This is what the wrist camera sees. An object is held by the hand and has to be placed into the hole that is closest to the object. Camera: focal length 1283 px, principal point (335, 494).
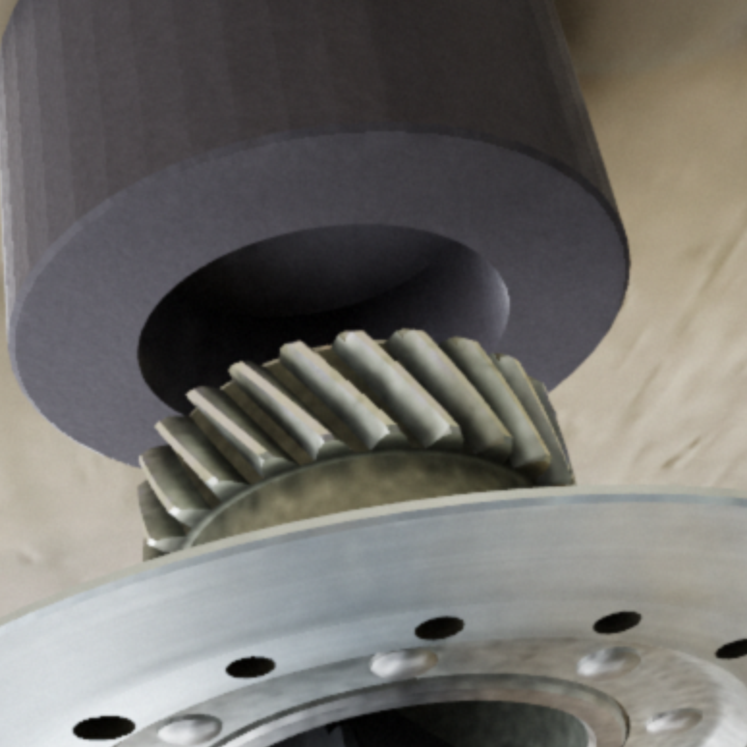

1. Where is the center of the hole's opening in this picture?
(325, 343)
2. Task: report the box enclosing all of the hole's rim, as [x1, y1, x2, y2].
[138, 224, 508, 435]
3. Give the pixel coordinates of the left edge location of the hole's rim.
(142, 375)
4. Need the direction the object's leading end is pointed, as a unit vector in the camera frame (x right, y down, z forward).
[-0.14, -0.84, 0.53]
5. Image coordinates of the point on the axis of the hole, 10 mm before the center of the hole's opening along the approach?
(337, 409)
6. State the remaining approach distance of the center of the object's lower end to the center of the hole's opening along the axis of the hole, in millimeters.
23 mm
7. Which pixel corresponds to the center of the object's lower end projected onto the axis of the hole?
(352, 498)
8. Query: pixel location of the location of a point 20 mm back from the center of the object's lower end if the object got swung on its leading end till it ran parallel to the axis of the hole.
(375, 614)
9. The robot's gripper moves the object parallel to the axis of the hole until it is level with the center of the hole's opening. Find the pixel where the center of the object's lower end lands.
(317, 287)
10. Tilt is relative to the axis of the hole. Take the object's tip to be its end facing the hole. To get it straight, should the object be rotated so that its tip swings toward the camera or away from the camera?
Toward the camera
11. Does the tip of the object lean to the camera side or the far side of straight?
It leans to the far side, by 6°.
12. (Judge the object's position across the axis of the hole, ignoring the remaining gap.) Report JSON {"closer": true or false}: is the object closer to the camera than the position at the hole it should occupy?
{"closer": true}
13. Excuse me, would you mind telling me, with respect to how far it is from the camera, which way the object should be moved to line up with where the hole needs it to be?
Farther from the camera
